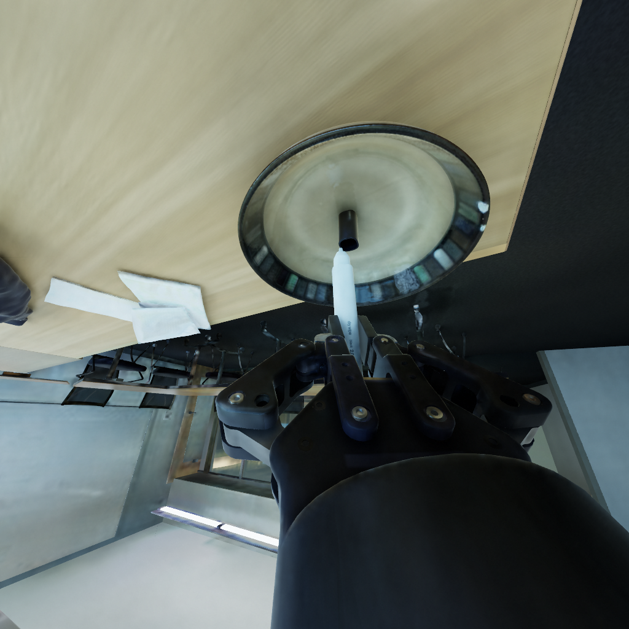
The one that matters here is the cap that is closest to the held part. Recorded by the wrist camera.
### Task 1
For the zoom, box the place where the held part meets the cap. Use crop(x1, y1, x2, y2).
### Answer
crop(300, 190, 400, 290)
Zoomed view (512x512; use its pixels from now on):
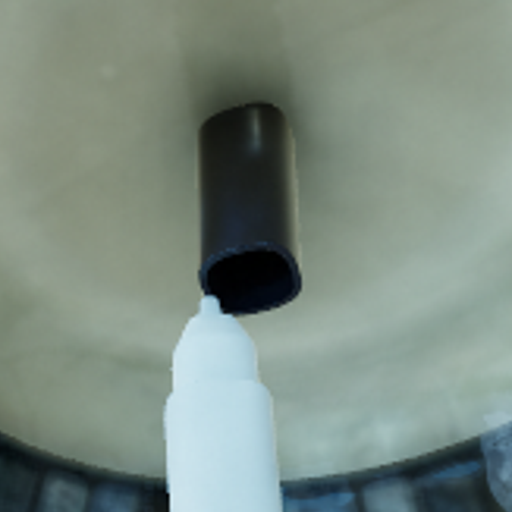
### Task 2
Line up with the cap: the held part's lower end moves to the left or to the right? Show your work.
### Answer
Leading end at (209, 299), cap at (250, 281)
Gap along the axis ≈ 3.1 mm
Pushed straight in, it lands at (208, 286)
Its miss has a component of 41.9 px to the left
Scale that way ≈ 5.54 px/mm
Offset = 41.9 / 5.54 = 7.6 mm
Final answer: right
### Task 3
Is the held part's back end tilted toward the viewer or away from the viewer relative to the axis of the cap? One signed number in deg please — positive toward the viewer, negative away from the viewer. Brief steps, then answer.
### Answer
If it were straight, the held part would be seen about 49° from end-on
It's seen about 48° from end-on
Its back end leans 49 - 48 = 1° toward the viewer, so its leading end points away from the viewer
Final answer: 1
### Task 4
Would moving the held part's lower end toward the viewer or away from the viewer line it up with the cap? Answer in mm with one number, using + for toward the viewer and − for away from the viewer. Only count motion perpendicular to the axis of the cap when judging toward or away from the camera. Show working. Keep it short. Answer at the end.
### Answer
Leading end at (209, 299), cap at (250, 281)
Gap along the axis ≈ 3.1 mm
Pushed straight in, it lands at (208, 286)
Its miss has a component of 2.1 px away from the viewer
Scale that way ≈ 3.8 px/mm
Offset = 2.1 / 3.8 = 0.6 mm
Final answer: 0.6
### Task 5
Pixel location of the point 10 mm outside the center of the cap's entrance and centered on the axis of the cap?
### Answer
(252, 325)
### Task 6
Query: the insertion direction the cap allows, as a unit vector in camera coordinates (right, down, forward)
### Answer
[0.03, -0.91, 0.41]
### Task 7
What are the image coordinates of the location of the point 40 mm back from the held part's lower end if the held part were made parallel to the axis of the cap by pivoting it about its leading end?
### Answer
(213, 487)
